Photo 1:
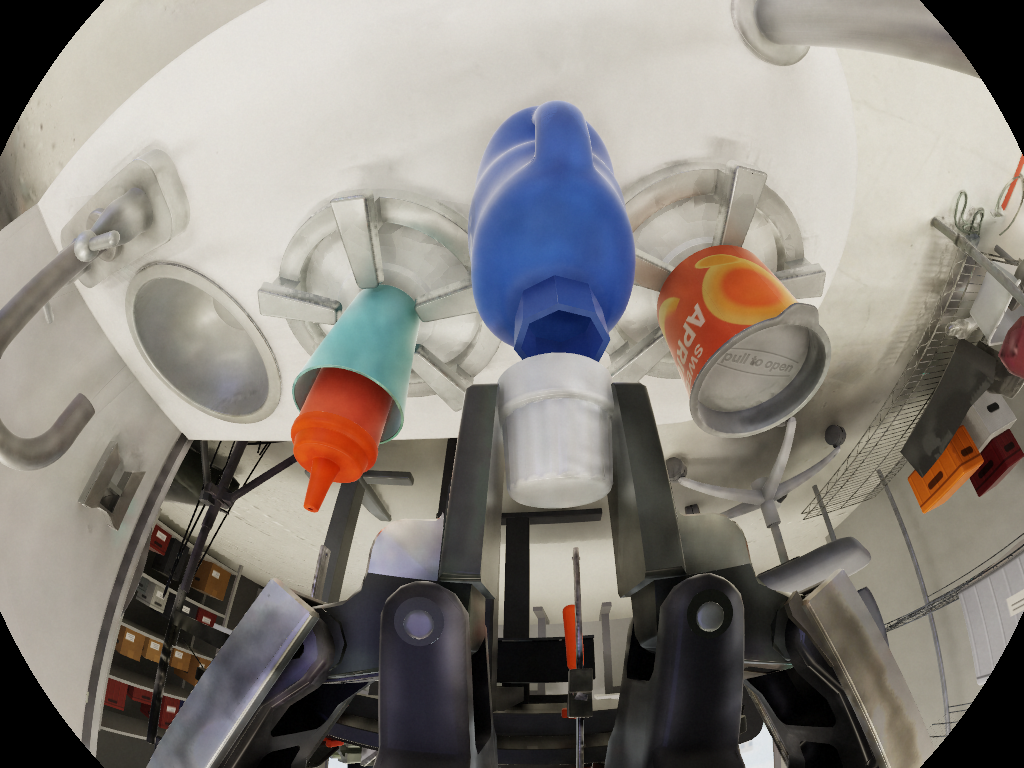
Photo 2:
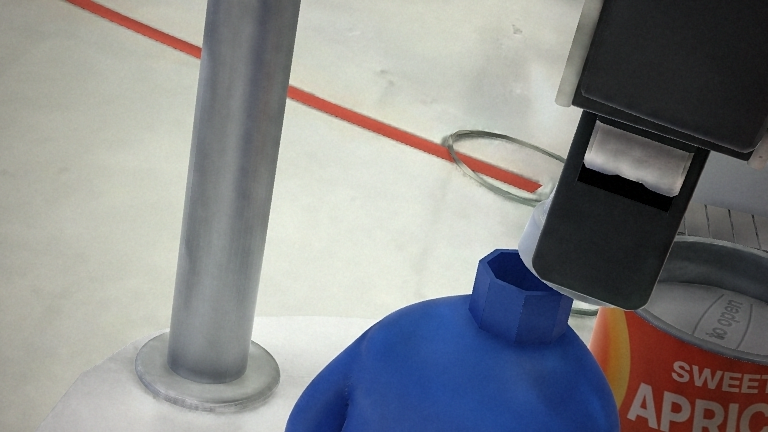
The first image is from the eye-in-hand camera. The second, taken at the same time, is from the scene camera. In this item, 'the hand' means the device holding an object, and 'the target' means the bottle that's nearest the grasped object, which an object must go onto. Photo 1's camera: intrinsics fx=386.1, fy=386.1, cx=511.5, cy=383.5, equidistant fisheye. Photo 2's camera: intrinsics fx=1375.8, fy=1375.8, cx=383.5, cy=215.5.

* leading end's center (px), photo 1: (554, 388)
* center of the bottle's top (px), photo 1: (562, 344)
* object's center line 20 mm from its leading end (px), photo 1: (559, 477)
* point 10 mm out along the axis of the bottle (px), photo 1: (566, 379)
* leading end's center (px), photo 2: (576, 270)
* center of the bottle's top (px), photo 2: (528, 271)
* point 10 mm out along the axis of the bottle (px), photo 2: (540, 225)
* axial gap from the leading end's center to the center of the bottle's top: 3.6 mm
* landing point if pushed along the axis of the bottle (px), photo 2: (571, 286)
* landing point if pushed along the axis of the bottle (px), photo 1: (553, 376)
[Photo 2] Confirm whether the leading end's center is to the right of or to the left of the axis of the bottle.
right
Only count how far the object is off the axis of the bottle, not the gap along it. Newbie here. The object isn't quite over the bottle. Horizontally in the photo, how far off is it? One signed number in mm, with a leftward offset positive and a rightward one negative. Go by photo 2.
-8.8 mm
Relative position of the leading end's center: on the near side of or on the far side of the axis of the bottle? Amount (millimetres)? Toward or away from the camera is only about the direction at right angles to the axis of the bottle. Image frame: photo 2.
near side, 2.0 mm
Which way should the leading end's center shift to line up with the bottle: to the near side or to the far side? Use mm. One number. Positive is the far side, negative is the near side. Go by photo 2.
2.0
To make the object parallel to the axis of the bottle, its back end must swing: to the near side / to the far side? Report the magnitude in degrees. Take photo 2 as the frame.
far side, 0.5°
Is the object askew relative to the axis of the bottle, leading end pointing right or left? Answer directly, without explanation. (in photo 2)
left
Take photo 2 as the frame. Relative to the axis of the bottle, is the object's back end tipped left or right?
right
